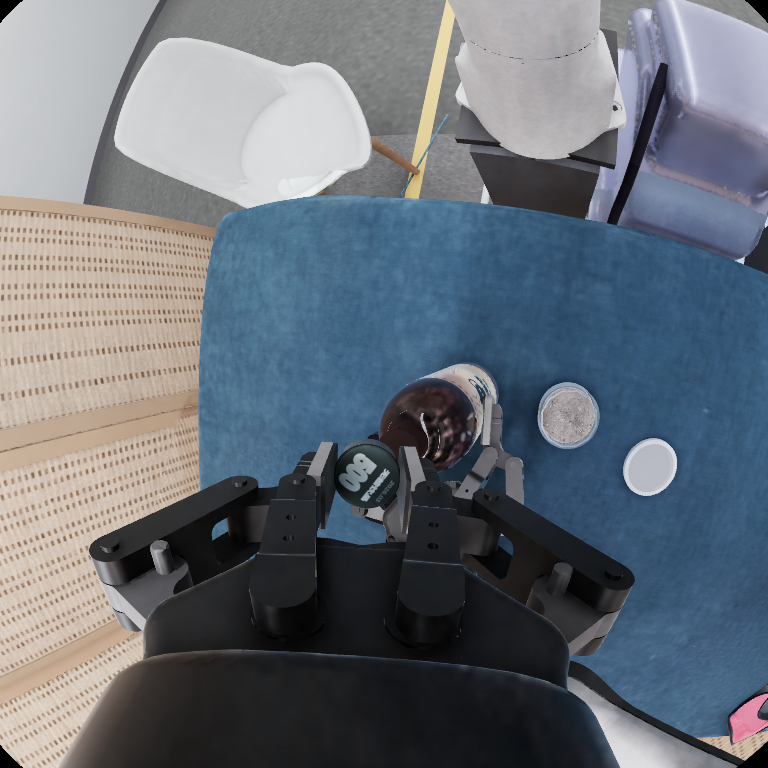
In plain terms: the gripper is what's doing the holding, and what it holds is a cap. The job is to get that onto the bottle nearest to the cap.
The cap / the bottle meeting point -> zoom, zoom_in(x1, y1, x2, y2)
zoom_in(330, 400, 460, 530)
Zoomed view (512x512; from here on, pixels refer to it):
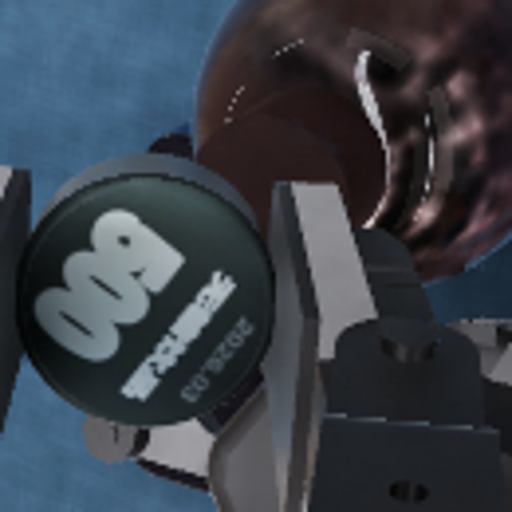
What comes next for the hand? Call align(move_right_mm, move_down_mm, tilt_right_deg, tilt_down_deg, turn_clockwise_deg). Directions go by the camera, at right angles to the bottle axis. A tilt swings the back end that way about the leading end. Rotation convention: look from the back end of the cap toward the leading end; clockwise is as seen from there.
align(-0.5, 2.8, -26, 8, 0)
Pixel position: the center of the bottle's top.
x=268, y=198
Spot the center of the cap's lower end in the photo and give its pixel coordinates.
x=148, y=271
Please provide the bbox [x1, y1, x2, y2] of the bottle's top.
[189, 114, 349, 280]
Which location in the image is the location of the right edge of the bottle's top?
x=350, y=210
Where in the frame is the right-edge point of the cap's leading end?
x=269, y=279
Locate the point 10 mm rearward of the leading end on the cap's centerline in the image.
x=146, y=292
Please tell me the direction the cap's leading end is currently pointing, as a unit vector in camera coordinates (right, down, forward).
[-0.03, 0.00, 1.00]
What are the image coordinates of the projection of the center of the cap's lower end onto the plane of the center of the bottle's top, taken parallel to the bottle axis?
x=271, y=180
